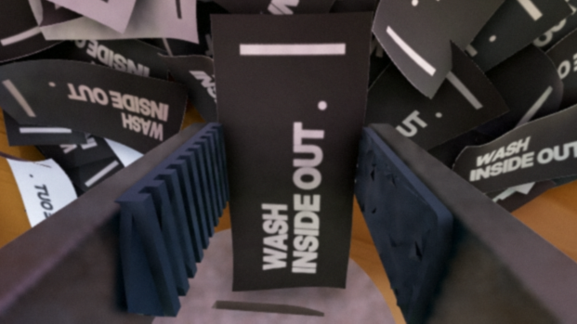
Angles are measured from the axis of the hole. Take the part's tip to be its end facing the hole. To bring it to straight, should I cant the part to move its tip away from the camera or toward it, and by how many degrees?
Tip away from the camera, 3.7°
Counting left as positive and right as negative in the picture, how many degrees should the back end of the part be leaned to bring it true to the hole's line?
-8.0°
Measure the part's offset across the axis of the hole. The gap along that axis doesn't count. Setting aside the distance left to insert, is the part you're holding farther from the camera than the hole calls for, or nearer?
Farther
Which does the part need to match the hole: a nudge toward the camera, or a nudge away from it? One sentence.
It needs a nudge toward the camera.
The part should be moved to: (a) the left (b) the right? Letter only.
a
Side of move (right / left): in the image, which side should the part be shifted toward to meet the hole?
Left
